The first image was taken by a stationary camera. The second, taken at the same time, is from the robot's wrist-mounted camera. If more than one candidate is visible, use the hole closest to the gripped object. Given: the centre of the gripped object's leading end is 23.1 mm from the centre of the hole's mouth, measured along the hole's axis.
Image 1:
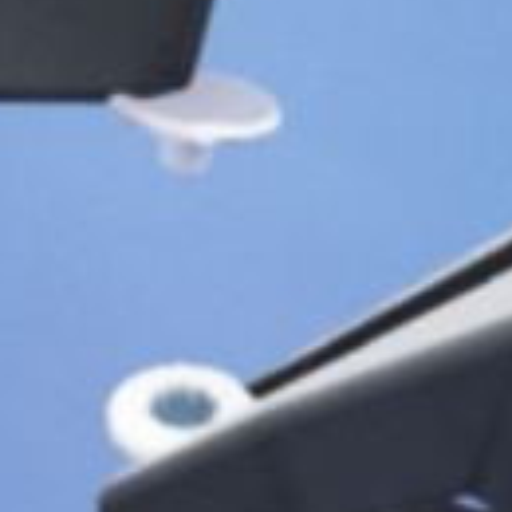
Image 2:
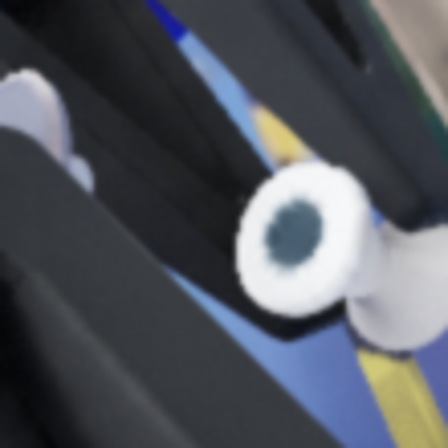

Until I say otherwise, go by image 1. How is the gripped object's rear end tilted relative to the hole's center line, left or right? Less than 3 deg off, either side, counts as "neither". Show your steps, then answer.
Leading end at x=183, y=166
10 mm back along its center line: x=202, y=51
If it were straight, that would be at x=183, y=58
The difference has a component of 19.3 px right
At about 12.38 px/mm, that's 19.3 / 12.38 = 1.6 mm
Its rear end leans asin(1.6 / 10) = 9° that way, so its leading end points left
Answer: right
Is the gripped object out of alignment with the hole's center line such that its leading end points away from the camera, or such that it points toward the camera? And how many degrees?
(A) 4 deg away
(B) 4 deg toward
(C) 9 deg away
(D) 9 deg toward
D
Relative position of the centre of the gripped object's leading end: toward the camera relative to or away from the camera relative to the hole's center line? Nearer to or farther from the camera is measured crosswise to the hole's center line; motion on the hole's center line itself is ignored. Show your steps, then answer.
Image 1: leading end at x=183, y=166, hole at x=182, y=408
Image 2: leading end at x=79, y=188, hole at x=294, y=234
Let g be the gap along the axis, d the offset away from image 1's camera, and s the offset to the right in image 1
s ≈ 0.1 mm
In image 1 it looks 20.2 mm out along the axis: 0.81 g + 0.59 d = 20.2
In image 2 it looks 2.6 mm across the axis (down is positive): 0.99 d + 0.14 s = 2.6
Solving: g = 23.0 mm, d = 2.6 mm
Answer: away
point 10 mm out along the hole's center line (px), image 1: x=182, y=315
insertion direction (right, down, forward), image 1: [0.05, 0.79, 0.61]
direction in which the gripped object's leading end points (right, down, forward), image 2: [0.86, 0.22, 0.46]
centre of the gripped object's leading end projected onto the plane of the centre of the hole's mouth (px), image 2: x=285, y=263
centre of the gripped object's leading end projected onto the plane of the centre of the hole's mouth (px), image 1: x=183, y=391
